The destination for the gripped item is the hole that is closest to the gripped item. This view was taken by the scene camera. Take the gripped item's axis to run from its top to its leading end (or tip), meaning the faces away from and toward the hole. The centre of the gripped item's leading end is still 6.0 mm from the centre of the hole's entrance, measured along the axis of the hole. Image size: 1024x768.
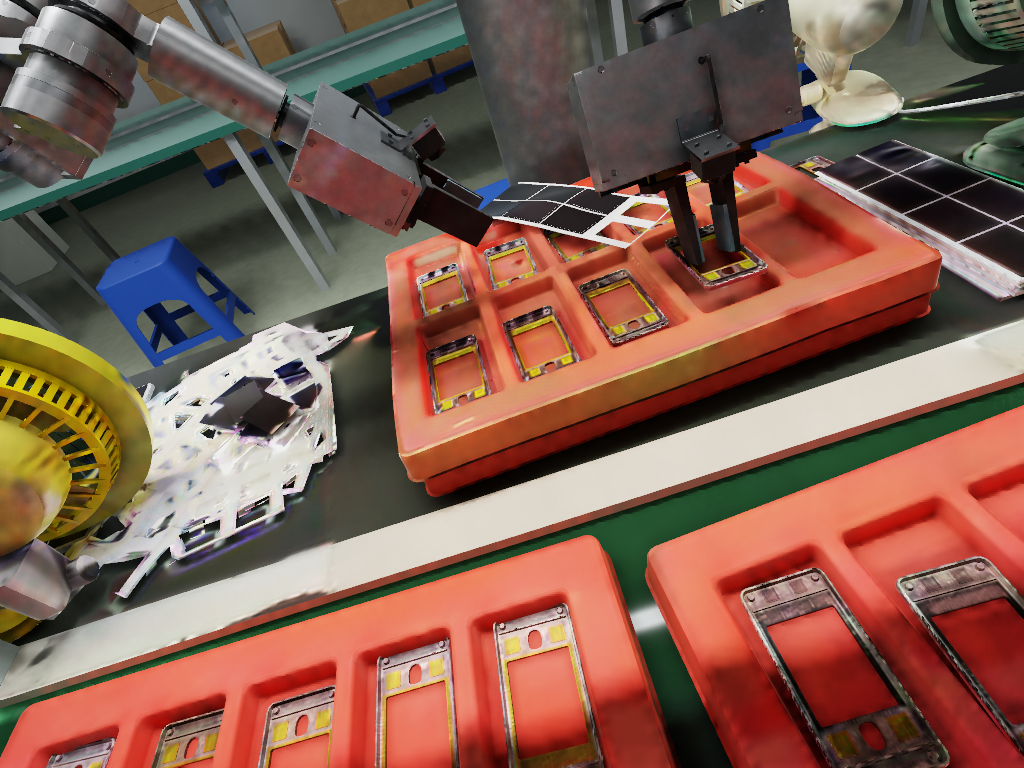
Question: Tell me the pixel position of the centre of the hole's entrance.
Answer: (703, 260)
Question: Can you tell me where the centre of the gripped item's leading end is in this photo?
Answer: (712, 257)
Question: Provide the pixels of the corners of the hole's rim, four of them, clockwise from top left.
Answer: (638, 241), (702, 217), (784, 283), (705, 312)
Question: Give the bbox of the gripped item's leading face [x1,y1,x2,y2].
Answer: [663, 227, 770, 293]
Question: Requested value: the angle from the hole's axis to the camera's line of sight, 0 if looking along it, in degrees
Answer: 56 degrees
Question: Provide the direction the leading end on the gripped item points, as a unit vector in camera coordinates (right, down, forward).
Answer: [0.30, 0.74, 0.60]
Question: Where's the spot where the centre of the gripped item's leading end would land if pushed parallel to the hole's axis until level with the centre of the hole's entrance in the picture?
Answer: (712, 263)
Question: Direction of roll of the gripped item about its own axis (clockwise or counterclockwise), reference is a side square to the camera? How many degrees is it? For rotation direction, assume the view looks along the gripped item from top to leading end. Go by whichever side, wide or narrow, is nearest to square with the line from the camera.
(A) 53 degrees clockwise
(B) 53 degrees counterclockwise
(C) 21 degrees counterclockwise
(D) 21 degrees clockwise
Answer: C
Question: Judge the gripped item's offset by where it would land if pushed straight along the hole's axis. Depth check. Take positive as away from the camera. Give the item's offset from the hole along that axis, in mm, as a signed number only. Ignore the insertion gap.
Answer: -6.3
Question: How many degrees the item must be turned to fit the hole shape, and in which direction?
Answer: 5° counterclockwise
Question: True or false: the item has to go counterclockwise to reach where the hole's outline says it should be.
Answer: True.
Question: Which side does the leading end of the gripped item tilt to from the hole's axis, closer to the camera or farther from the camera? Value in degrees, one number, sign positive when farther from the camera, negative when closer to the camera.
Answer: -4
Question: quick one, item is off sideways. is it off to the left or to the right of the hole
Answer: to the right
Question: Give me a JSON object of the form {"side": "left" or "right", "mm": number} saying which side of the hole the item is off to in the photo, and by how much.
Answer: {"side": "right", "mm": 6.7}
